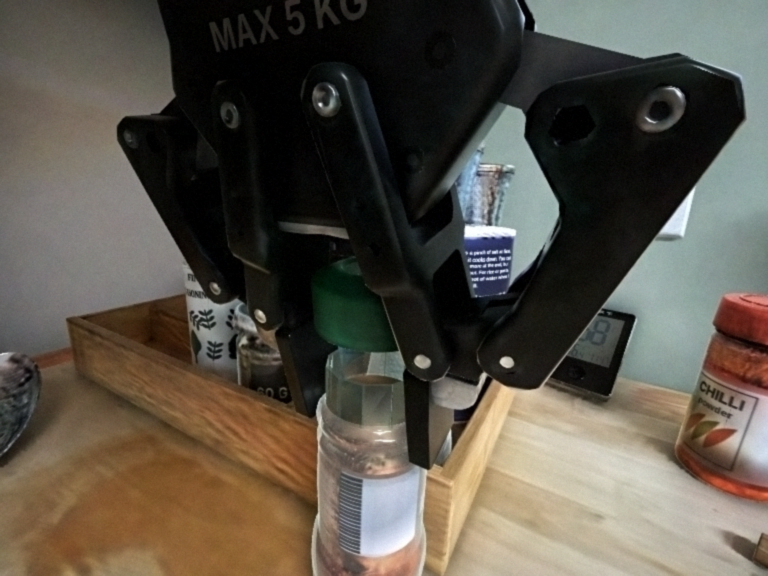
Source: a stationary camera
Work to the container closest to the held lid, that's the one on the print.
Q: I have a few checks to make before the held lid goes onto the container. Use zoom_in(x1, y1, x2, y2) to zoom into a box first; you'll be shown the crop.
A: zoom_in(290, 260, 470, 440)
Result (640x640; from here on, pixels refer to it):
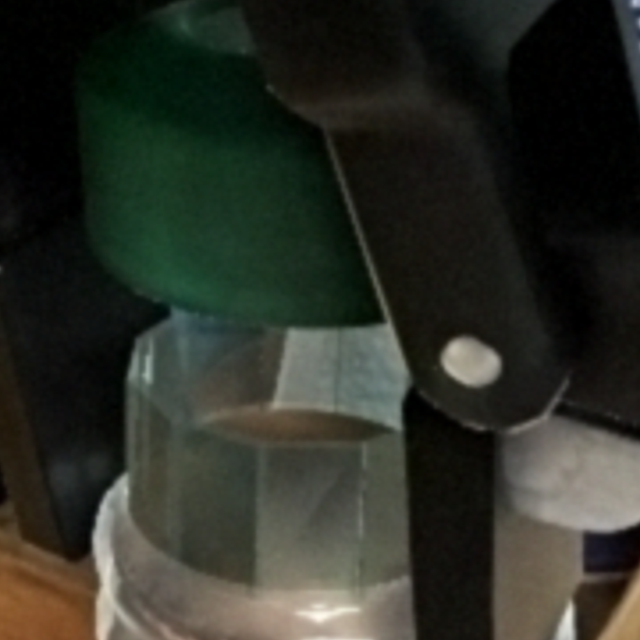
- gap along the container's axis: 15 mm
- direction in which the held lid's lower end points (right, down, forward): [-0.03, 0.94, 0.33]
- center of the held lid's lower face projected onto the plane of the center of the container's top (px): (301, 372)
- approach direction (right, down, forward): [-0.04, 0.97, 0.25]
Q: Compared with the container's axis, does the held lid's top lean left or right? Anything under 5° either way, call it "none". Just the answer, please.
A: none
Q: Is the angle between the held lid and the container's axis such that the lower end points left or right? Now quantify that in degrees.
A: right, 1°
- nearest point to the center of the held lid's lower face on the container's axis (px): (312, 214)
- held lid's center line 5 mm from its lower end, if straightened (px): (308, 172)
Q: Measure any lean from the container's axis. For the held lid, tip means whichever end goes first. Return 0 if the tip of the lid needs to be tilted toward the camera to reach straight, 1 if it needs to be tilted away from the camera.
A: 0
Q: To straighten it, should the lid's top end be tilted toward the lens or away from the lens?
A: Away from the lens, 5 degrees.
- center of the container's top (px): (307, 359)
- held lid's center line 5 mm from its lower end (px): (308, 173)
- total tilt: 5°
